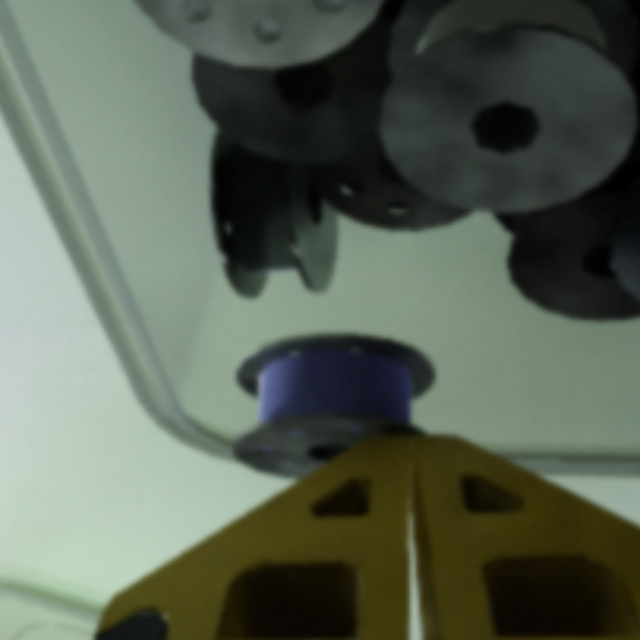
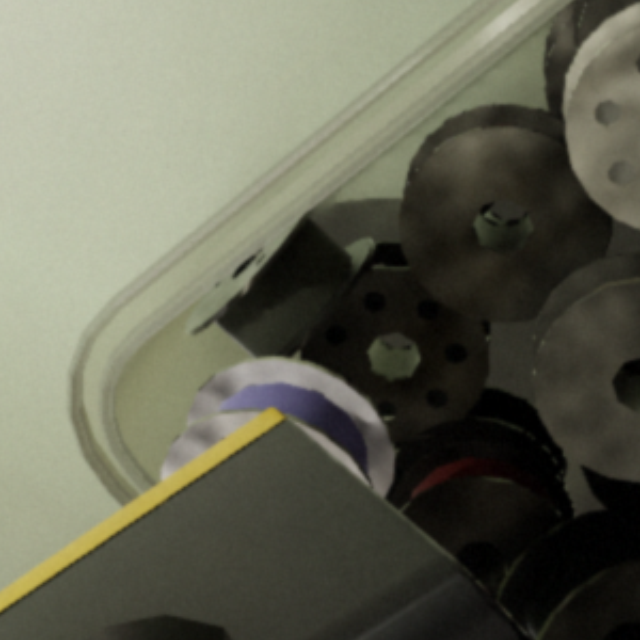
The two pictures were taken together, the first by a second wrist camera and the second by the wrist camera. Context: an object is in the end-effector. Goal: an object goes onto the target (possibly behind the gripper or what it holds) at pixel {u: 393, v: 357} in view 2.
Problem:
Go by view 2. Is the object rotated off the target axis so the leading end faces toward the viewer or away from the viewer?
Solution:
Toward

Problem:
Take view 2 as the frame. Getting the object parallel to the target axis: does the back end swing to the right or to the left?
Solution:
Right

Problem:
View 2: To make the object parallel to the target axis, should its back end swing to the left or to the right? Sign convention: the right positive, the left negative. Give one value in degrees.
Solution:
+5
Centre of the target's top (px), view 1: (403, 167)
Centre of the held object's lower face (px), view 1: (335, 373)
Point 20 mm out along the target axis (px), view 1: (388, 318)
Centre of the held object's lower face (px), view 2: (290, 445)
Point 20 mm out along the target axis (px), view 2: (379, 442)
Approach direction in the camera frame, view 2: [0.15, -0.32, 0.94]
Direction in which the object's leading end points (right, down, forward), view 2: [0.26, -0.48, 0.84]
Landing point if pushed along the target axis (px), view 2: (316, 349)
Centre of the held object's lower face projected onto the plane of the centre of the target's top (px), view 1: (354, 207)
